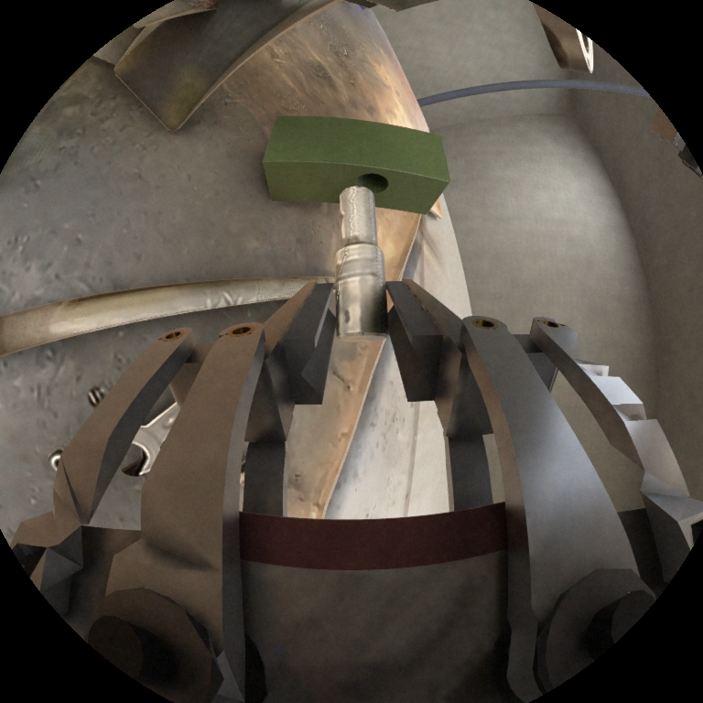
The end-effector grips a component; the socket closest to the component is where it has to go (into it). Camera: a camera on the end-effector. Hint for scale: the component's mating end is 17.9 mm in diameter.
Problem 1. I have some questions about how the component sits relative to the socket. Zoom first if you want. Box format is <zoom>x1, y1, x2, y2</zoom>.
<zoom>240, 90, 470, 320</zoom>
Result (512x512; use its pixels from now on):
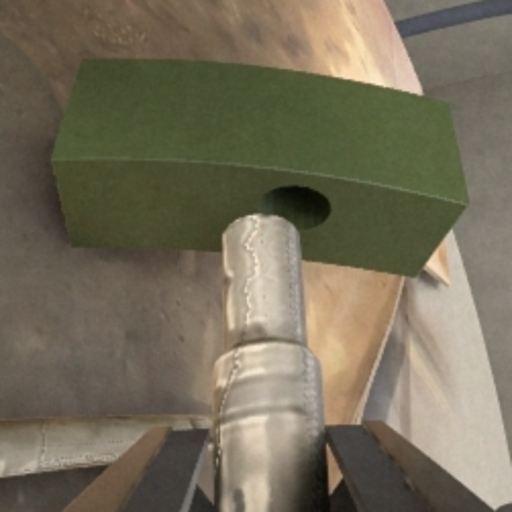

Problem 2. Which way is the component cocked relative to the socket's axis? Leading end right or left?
left

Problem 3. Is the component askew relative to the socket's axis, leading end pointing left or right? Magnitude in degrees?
4° left

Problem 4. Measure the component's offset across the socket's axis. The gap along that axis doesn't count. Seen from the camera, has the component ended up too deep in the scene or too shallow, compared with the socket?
Too shallow

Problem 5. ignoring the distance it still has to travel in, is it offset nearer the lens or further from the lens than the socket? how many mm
nearer the lens, 9.8 mm
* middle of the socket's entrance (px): [294, 208]
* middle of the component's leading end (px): [260, 236]
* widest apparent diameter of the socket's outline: 74 px
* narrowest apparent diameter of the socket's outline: 44 px
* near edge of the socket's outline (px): [295, 185]
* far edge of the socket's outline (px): [293, 230]
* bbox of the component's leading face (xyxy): [222, 213, 298, 257]
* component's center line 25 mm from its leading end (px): [265, 325]
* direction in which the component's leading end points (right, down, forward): [-0.03, -1.00, 0.09]
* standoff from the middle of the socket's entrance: 17.3 mm
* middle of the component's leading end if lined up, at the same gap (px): [294, 260]
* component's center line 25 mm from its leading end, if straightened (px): [257, 325]
